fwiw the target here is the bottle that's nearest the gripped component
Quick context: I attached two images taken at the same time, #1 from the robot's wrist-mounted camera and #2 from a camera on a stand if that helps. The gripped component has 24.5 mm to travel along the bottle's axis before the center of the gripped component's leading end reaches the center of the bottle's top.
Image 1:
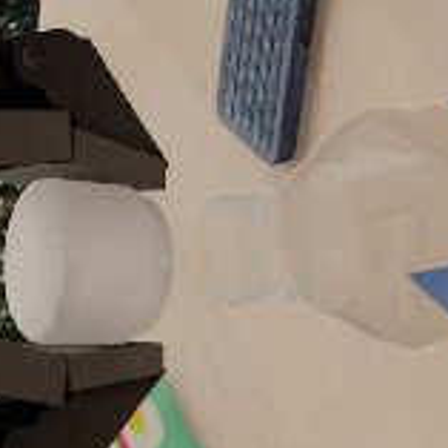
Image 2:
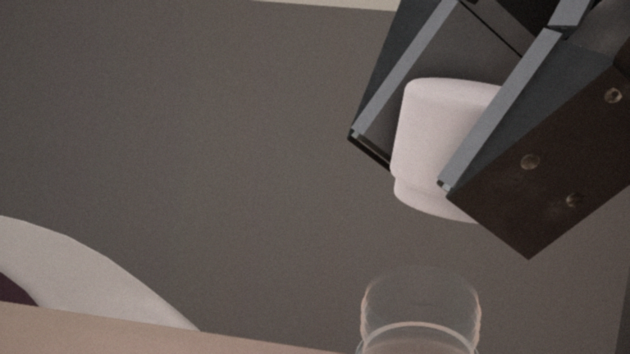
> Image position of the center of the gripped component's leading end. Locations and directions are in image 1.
(136, 265)
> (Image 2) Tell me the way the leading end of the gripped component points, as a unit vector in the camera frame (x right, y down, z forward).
[-0.15, 0.96, 0.25]
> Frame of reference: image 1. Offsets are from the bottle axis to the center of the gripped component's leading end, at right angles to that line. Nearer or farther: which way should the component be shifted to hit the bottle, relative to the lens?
Farther
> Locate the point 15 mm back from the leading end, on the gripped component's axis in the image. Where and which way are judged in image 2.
(472, 136)
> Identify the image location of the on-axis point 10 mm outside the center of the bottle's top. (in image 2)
(423, 267)
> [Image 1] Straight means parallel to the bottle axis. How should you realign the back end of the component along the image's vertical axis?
Tilt it down
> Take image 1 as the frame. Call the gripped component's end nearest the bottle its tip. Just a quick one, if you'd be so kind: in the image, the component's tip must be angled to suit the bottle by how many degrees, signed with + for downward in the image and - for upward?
-9°
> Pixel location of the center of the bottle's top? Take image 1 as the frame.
(224, 251)
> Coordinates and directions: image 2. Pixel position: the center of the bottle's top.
(421, 304)
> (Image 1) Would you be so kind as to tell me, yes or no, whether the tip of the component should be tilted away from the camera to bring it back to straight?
No
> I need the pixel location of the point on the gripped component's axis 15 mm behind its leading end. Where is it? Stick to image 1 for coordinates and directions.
(73, 262)
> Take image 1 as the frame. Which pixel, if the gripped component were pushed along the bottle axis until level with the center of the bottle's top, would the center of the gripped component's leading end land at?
(239, 250)
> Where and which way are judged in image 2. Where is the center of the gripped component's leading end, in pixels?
(459, 203)
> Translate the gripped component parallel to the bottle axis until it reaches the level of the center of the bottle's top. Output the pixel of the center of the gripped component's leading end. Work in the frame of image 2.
(452, 296)
